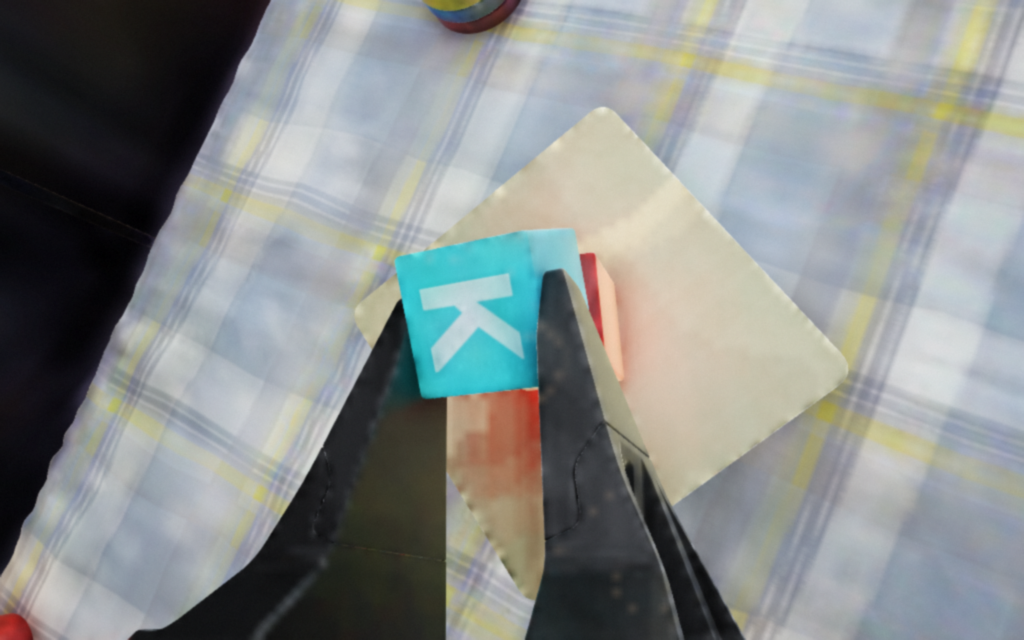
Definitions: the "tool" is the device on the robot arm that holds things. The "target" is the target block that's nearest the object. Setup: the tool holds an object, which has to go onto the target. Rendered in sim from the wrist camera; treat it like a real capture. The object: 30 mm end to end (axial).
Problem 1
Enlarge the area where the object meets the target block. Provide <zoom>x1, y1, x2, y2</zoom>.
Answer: <zoom>370, 140, 660, 430</zoom>
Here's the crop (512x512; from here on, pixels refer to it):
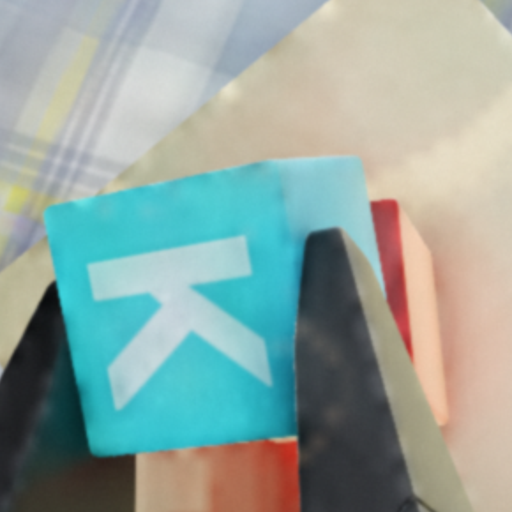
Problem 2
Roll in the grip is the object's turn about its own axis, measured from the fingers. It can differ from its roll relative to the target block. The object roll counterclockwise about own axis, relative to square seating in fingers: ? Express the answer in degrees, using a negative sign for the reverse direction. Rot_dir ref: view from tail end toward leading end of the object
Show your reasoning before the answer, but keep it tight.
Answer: Across its leading end, its midline runs from (258, 174) to (298, 392)
Square in the fingers, that would run from (257, 174) to (299, 392)
So it's rolled about 1° clockwise
So: -1
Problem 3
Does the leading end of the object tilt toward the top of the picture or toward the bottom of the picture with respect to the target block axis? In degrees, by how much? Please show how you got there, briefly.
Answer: Leading end at (278, 284)
30 mm back along its center line: (178, 316)
If it were straight, that would be at (199, 219)
The difference has a component of 90.9 px toward the bottom of the picture
At about 8.95 px/mm, that's 90.9 / 8.95 = 10.2 mm
Its tail end leans asin(10.2 / 30) = 20° that way, so its leading end points toward the top of the picture
So: Up, 20°
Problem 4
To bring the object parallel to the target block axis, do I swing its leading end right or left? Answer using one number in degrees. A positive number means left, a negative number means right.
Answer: 6
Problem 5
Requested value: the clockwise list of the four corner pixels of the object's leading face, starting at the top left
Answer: (161, 194), (362, 153), (402, 379), (201, 404)
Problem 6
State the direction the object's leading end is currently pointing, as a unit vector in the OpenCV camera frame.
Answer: [0.38, -0.14, 0.91]
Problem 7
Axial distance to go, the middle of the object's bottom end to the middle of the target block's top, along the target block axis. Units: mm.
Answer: 13.9 mm
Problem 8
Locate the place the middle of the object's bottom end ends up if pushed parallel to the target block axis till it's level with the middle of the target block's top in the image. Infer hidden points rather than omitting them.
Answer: (306, 307)
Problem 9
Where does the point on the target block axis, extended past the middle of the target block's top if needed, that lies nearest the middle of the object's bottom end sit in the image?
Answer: (276, 286)
